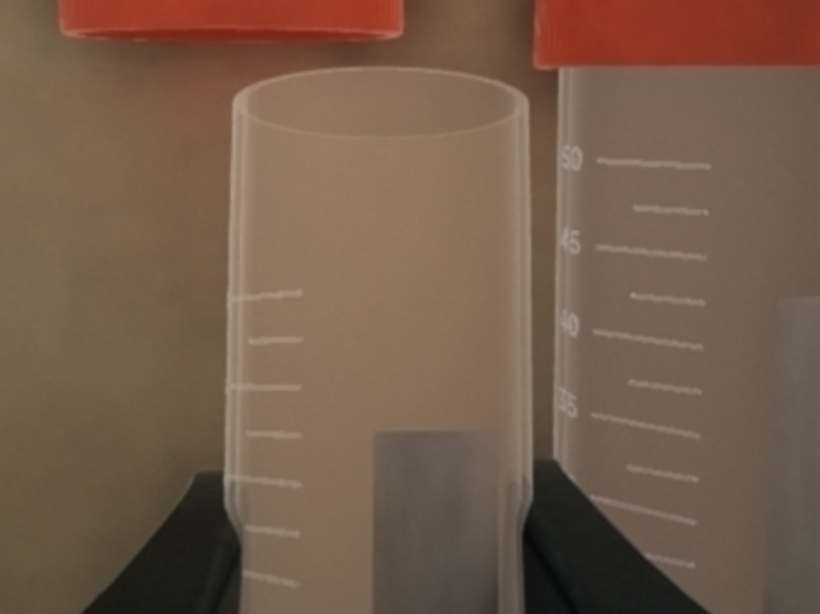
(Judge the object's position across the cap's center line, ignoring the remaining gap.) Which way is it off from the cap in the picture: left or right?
Right
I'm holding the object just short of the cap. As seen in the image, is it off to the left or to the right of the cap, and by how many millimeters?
To the right, 15.0 mm
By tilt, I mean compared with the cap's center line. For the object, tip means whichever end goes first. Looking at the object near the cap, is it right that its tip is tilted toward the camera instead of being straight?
No
